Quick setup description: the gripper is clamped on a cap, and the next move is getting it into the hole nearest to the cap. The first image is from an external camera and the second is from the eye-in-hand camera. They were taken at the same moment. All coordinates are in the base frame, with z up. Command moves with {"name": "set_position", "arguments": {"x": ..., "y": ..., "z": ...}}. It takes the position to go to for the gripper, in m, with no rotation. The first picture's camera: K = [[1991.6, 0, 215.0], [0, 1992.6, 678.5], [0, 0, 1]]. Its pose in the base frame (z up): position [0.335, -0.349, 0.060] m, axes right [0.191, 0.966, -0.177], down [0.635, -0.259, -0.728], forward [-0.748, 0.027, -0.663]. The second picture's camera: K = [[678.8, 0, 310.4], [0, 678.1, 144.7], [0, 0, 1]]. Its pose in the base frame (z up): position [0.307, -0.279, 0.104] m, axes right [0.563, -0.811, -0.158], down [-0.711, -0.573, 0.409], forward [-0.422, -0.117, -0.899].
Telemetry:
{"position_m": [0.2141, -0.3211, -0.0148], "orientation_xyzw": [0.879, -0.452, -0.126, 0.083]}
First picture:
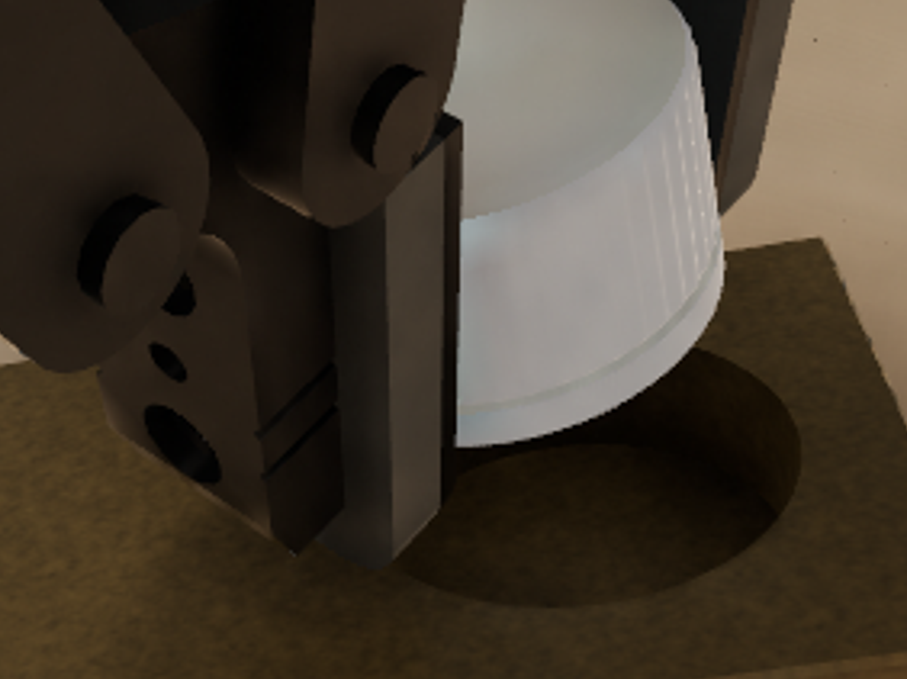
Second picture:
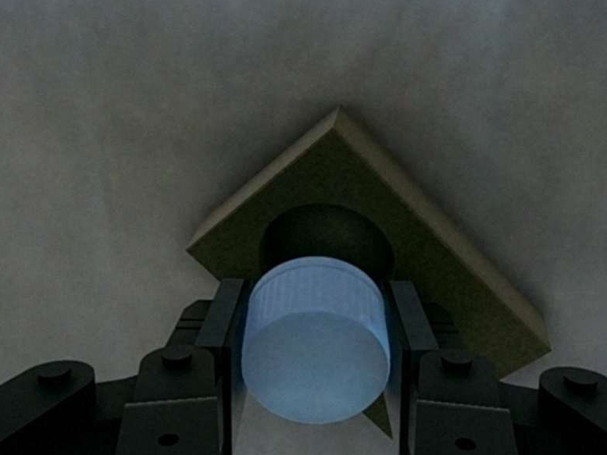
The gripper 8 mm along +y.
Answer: {"name": "set_position", "arguments": {"x": 0.2141, "y": -0.3131, "z": -0.0148}}
